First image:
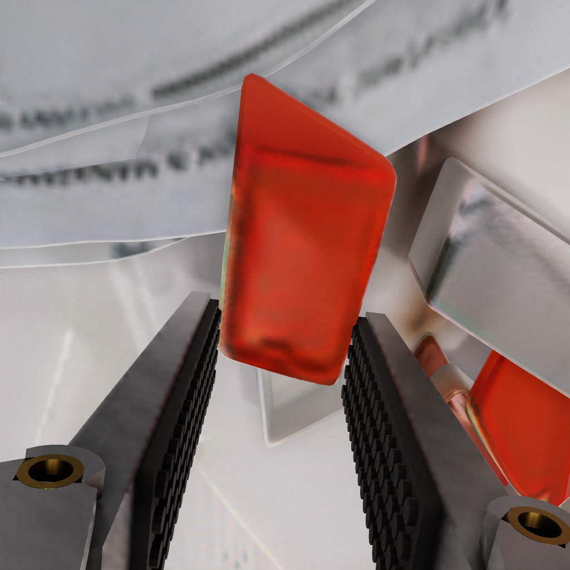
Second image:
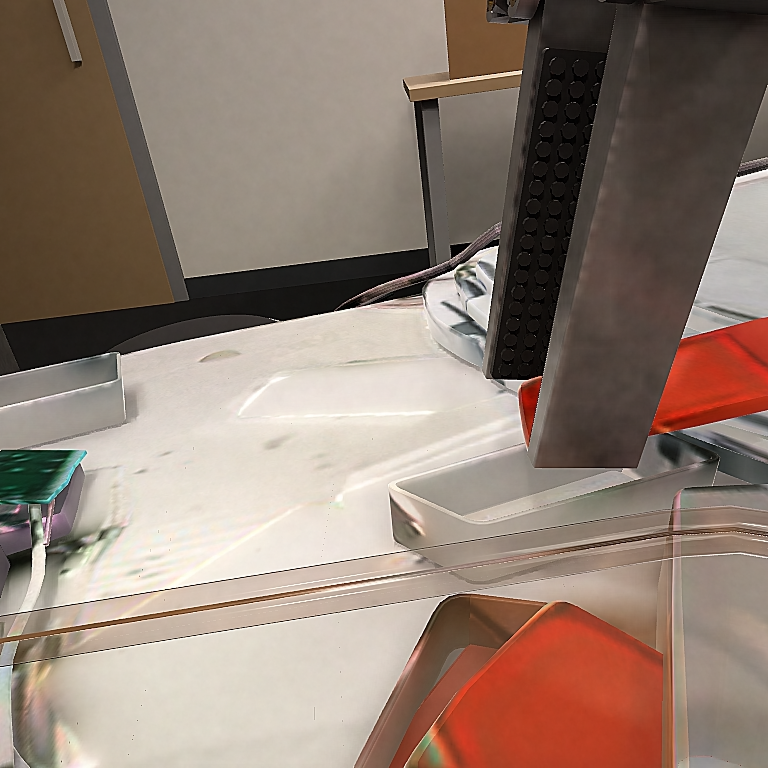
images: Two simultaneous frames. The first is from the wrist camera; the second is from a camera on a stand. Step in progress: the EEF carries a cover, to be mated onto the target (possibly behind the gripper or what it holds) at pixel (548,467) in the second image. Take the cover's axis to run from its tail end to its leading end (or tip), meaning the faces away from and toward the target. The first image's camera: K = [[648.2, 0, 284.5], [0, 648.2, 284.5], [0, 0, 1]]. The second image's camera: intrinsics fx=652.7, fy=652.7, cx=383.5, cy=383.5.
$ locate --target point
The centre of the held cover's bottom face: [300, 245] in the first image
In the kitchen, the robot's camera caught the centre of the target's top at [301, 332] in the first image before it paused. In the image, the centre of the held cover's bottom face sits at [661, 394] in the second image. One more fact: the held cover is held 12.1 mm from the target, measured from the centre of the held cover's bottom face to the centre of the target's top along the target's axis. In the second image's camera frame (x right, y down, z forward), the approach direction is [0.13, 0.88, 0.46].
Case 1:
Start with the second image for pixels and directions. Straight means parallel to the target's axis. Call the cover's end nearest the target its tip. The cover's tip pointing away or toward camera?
away

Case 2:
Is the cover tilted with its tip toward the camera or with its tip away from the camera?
It's tilted 4° with its tip away from the camera.

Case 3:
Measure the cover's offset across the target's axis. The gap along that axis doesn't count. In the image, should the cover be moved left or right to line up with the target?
Left

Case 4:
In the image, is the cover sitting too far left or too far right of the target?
Right

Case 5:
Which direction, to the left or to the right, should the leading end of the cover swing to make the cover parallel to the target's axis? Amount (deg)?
6° left

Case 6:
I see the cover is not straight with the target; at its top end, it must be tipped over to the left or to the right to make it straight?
It must be tipped to the right.

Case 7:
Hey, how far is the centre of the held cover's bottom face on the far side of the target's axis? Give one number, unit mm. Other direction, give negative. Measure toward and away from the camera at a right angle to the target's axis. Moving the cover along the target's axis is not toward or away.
14

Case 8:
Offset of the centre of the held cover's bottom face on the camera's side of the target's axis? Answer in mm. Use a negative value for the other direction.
-14
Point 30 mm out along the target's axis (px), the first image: [299, 407]
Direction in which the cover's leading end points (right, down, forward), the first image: [0.03, -0.54, 0.84]
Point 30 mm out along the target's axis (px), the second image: [546, 348]
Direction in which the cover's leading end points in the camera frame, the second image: [0.24, 0.85, 0.47]
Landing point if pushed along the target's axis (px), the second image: [657, 439]
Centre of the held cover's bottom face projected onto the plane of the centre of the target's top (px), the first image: [301, 224]

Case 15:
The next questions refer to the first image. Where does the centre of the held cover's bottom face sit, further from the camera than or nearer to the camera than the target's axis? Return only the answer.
Nearer

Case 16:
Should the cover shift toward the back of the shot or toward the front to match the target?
Toward the back
